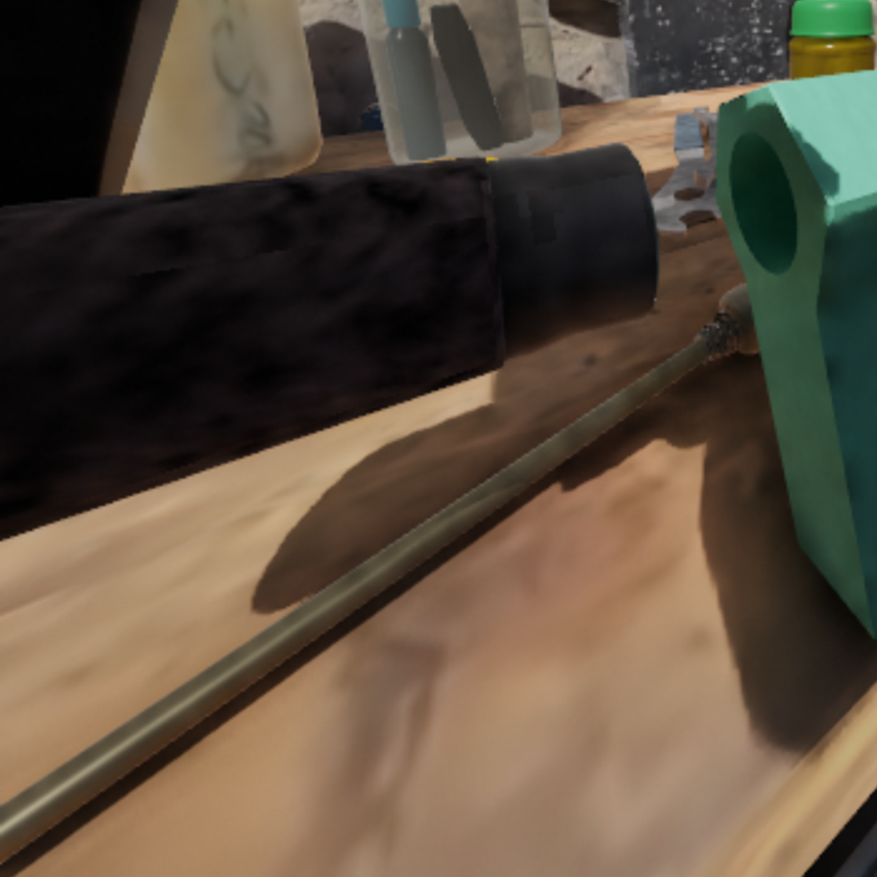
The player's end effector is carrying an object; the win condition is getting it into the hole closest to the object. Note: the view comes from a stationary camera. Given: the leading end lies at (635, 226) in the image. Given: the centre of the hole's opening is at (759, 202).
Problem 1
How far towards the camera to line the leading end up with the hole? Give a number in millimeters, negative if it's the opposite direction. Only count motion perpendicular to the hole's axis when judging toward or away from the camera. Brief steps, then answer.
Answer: Leading end at (635, 226), hole at (759, 202)
Gap along the axis ≈ 21.1 mm
Pushed straight in, it lands at (773, 189)
Its miss has a component of 16.1 px nearer to the camera
Scale that way ≈ 2.69 px/mm
Offset = 16.1 / 2.69 = 6.0 mm
=> -6.0
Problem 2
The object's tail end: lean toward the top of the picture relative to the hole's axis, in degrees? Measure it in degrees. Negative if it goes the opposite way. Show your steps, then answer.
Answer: Leading end at (635, 226)
30 mm back along its center line: (318, 298)
If it were straight, that would be at (325, 308)
The difference has a component of 11.7 px toward the top of the picture
At about 10.58 px/mm, that's 11.7 / 10.58 = 1.1 mm
Its tail end leans asin(1.1 / 30) = 2° that way, so its leading end points toward the bottom of the picture
=> 2
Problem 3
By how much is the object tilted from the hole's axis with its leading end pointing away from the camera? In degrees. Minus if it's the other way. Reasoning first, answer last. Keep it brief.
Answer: If it were straight, the object would be seen about 79° from end-on
It's seen about 75° from end-on
Its tail end leans 79 - 75 = 4° nearer to the camera, so its leading end points further from the camera
=> 4
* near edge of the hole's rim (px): (793, 193)
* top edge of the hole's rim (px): (742, 133)
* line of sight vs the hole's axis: 65°
